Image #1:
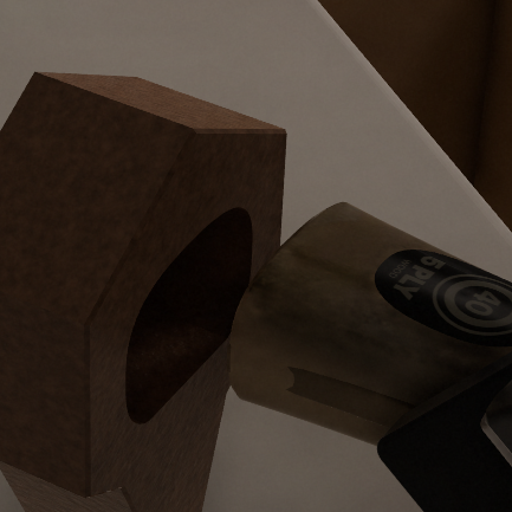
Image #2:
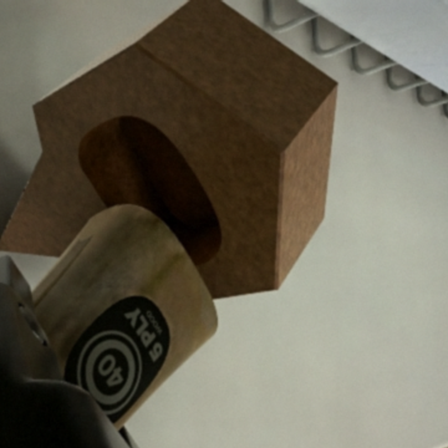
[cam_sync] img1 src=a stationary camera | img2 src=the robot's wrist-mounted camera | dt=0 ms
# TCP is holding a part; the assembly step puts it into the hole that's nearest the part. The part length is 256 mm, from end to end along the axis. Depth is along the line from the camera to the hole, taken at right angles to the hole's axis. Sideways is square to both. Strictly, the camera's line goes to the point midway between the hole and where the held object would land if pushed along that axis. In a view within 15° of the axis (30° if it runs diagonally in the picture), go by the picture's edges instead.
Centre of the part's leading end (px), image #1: x=286, y=293
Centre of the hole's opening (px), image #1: x=191, y=310
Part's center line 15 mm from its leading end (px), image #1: x=373, y=330
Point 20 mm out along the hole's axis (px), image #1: x=312, y=358
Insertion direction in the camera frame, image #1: [-0.85, -0.34, 0.40]
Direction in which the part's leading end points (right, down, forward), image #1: [-0.81, -0.37, 0.44]
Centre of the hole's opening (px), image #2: x=150, y=197
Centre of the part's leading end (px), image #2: x=156, y=274
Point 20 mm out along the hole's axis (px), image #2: x=97, y=254
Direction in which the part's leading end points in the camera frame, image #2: [0.58, -0.56, 0.59]
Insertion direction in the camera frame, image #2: [0.55, -0.62, 0.56]
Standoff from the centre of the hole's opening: 8.5 mm
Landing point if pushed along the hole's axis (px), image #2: x=176, y=250
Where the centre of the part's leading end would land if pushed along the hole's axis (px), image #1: x=236, y=274

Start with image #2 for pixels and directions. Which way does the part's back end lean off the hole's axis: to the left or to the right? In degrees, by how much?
3.3° left

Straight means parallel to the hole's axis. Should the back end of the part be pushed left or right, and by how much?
Right, 3.3°

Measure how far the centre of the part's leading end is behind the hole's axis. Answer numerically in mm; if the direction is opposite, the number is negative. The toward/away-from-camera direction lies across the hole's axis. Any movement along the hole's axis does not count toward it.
+7.0

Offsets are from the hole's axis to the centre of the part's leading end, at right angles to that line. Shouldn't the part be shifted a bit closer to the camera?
Yes

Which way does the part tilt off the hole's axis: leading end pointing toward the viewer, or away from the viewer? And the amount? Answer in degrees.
1.9° away

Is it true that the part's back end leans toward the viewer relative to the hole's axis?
Yes

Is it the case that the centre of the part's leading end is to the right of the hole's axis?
Yes

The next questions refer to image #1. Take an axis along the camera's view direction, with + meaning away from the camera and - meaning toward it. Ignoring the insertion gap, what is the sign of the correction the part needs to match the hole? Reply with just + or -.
-
